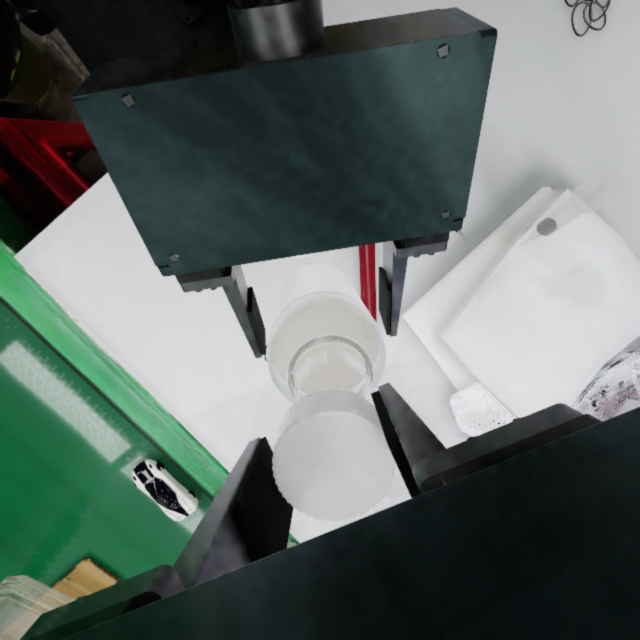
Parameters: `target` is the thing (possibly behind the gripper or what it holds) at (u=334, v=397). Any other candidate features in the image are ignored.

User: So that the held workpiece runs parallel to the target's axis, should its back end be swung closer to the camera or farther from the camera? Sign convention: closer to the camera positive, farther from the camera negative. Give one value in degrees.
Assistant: -7.0

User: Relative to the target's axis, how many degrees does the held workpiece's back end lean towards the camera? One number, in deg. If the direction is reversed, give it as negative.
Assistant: 7.0

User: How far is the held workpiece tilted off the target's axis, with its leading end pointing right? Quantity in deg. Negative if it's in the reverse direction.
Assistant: 1.8

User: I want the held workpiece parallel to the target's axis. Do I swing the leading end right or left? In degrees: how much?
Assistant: 1.8° left

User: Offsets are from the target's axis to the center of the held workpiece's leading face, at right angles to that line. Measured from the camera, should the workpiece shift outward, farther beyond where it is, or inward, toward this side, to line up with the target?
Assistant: Inward

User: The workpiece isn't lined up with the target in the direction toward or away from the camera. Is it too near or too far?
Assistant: Too far

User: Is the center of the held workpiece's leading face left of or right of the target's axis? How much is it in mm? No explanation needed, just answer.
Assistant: 3 mm left

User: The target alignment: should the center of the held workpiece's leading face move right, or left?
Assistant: right
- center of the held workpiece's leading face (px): (332, 439)
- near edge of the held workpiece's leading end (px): (324, 387)
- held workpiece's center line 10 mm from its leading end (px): (333, 453)
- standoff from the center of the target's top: 28 mm
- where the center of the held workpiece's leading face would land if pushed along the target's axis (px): (327, 401)
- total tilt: 7.2°
